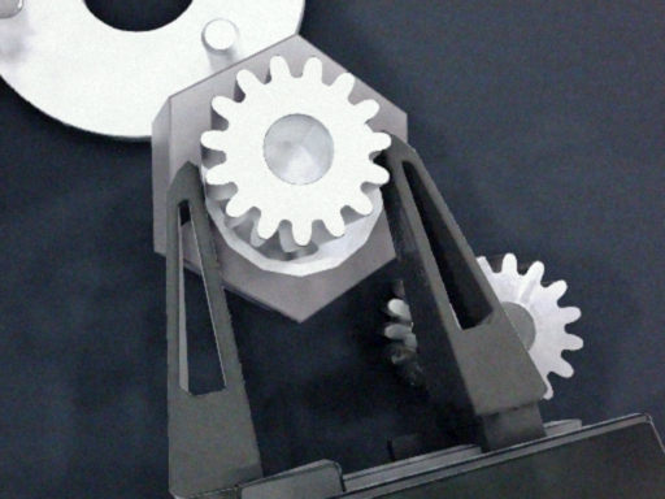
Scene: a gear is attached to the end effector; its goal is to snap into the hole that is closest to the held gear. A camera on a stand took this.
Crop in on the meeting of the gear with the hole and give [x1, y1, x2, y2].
[70, 0, 440, 370]
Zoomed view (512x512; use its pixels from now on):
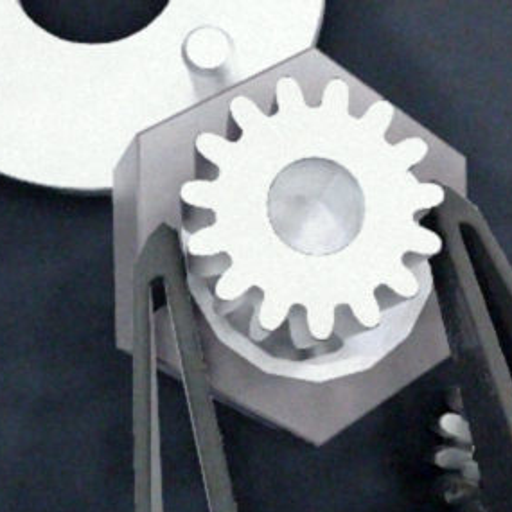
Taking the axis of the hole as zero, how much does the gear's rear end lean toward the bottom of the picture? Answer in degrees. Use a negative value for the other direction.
-8
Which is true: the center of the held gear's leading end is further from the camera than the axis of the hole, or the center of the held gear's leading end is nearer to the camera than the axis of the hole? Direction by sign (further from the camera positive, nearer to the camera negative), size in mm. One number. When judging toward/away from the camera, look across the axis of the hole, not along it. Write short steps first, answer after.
Leading end at (297, 235), hole at (316, 247)
Gap along the axis ≈ 7.0 mm
Pushed straight in, it lands at (286, 239)
Its miss has a component of 27.0 px nearer to the camera
Scale that way ≈ 4.83 px/mm
Offset = 27.0 / 4.83 = 5.6 mm
=> -5.6
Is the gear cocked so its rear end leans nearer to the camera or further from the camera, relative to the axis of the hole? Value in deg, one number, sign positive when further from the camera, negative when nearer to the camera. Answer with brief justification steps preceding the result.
Leading end at (297, 235)
20 mm back along its center line: (312, 213)
If it were straight, that would be at (336, 223)
The difference has a component of 19.7 px nearer to the camera
At about 5.71 px/mm, that's 19.7 / 5.71 = 3.5 mm
Its rear end leans asin(3.5 / 20) = 10° that way, so its leading end points further from the camera
=> -10
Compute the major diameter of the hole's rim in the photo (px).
237
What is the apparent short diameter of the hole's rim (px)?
219
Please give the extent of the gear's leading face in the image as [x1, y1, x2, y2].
[182, 126, 405, 346]
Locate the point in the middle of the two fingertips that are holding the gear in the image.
(300, 209)
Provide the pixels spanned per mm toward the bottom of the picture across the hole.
5.1
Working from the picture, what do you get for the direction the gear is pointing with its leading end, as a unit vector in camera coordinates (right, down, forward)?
[-0.19, 0.05, 0.98]
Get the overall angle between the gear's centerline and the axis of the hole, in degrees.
12
